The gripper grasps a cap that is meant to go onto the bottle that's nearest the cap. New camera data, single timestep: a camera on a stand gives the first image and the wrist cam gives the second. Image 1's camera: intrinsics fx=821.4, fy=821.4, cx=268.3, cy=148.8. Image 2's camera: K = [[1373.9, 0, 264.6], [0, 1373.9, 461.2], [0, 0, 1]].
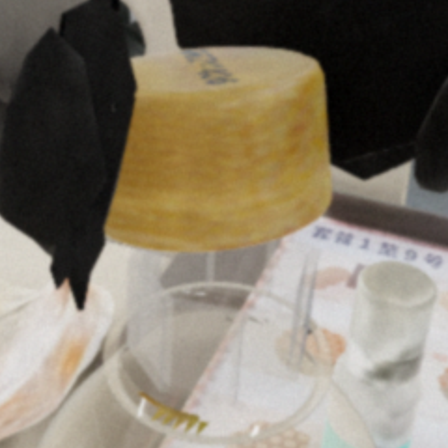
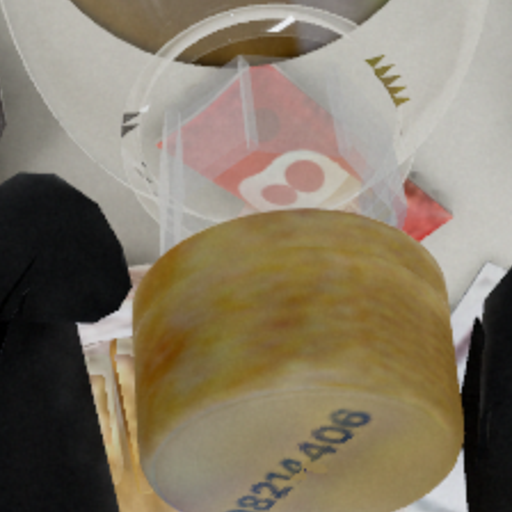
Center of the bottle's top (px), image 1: [226, 255]
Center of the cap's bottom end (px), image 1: [213, 204]
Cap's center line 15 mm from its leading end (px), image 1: [203, 85]
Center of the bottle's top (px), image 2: [283, 239]
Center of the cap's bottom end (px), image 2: [289, 306]
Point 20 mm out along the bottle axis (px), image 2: [300, 389]
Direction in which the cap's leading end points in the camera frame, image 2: [-0.06, -0.87, 0.48]
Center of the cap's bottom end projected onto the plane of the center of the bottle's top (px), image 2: [284, 265]
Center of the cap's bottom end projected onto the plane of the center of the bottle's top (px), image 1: [210, 244]
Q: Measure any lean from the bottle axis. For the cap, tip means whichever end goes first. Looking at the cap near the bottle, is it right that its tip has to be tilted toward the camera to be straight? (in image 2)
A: No
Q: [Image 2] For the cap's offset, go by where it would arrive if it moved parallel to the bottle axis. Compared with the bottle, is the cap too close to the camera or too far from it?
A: Too far
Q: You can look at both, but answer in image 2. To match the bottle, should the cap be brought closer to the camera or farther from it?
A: Closer
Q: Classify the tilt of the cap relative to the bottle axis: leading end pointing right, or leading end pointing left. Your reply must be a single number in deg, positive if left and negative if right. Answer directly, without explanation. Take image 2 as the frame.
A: -1
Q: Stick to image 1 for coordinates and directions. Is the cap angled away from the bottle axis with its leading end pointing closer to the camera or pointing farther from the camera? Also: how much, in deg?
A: Closer, 10°
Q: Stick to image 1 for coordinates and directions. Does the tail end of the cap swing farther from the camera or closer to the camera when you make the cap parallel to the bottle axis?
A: Closer
